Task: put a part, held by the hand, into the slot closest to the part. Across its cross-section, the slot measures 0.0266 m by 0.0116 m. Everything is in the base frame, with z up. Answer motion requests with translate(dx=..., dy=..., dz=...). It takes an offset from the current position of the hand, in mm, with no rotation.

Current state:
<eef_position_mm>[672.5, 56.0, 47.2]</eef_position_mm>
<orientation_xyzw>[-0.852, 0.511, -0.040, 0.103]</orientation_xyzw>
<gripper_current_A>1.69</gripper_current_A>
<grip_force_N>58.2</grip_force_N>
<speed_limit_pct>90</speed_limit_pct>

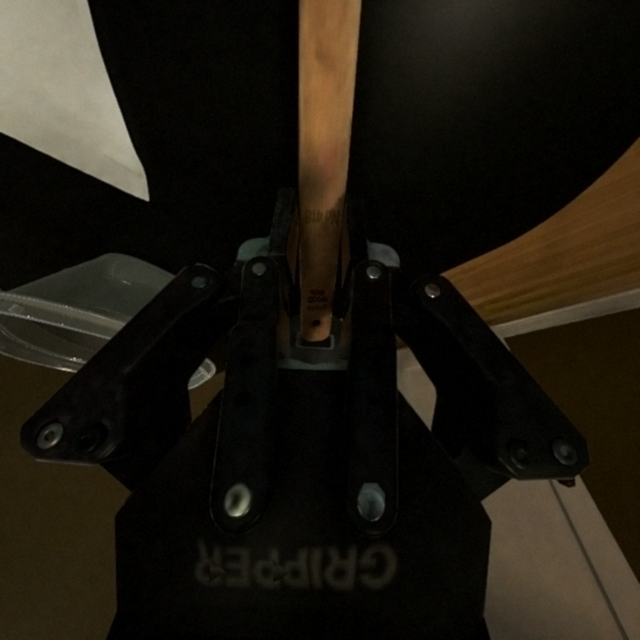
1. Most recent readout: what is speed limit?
90%

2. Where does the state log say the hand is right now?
[672.5, 56.0, 47.2]
